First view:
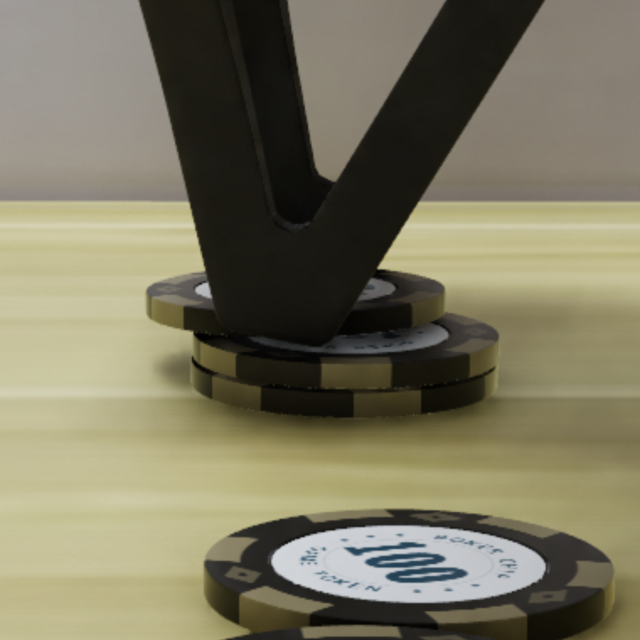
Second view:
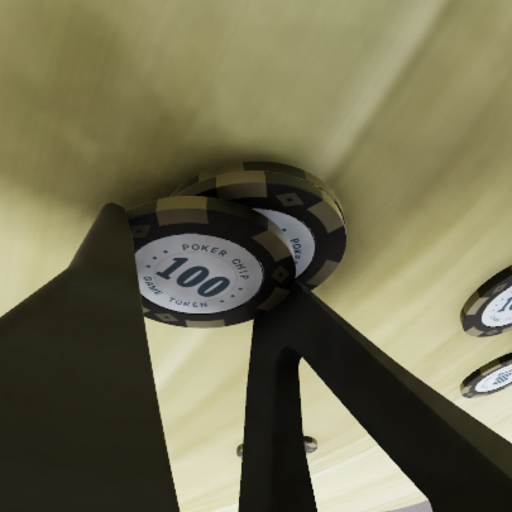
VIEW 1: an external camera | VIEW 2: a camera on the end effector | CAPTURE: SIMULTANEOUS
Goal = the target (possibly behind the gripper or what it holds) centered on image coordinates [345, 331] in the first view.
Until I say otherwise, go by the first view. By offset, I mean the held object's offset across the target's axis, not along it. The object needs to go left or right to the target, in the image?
Right
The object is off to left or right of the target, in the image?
Left
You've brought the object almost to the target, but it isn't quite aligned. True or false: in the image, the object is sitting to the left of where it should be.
True
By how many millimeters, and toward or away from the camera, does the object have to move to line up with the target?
9 mm toward the camera.
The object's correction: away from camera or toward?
Toward the camera.
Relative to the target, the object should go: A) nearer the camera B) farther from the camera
A
